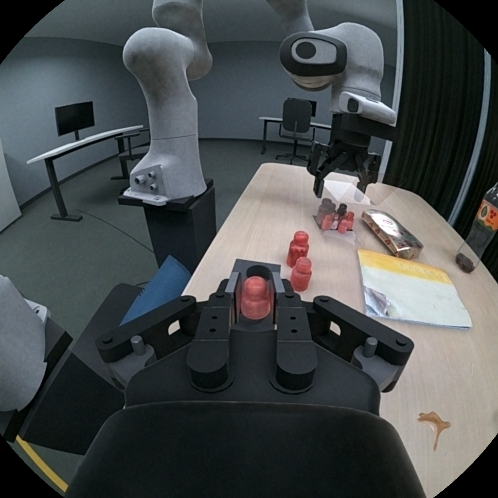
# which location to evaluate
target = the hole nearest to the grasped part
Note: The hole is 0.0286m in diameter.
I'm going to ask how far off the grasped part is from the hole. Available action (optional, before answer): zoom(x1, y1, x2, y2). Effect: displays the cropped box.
zoom(200, 270, 330, 400)
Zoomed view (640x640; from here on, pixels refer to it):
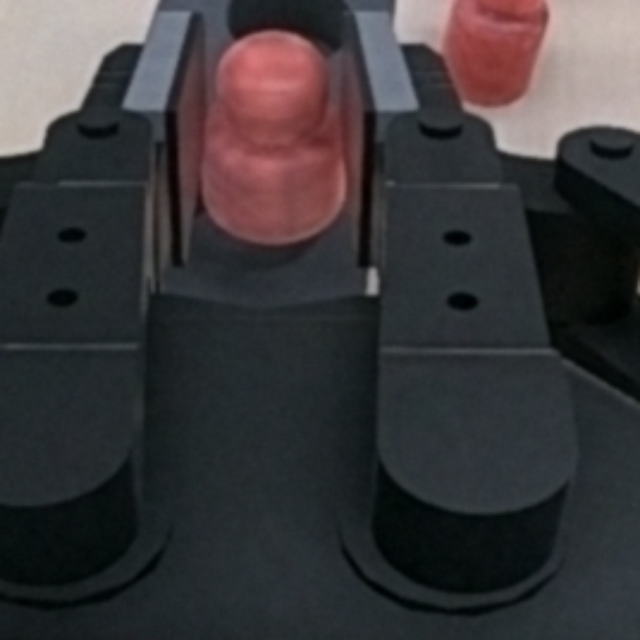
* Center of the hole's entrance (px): (250,207)
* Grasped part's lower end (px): (273,191)
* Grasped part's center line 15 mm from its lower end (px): (273,126)
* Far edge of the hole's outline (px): (256,149)
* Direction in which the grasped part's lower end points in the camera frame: [0.02, 0.84, 0.54]
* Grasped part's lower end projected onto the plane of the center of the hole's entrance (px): (264,269)
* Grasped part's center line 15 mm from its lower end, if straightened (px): (279,131)
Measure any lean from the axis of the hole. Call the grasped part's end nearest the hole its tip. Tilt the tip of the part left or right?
Left
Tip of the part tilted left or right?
Right
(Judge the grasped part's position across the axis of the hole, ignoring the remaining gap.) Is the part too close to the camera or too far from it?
Too close
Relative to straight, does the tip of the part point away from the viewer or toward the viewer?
toward
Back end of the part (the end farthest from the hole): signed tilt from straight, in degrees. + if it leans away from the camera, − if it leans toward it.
4°
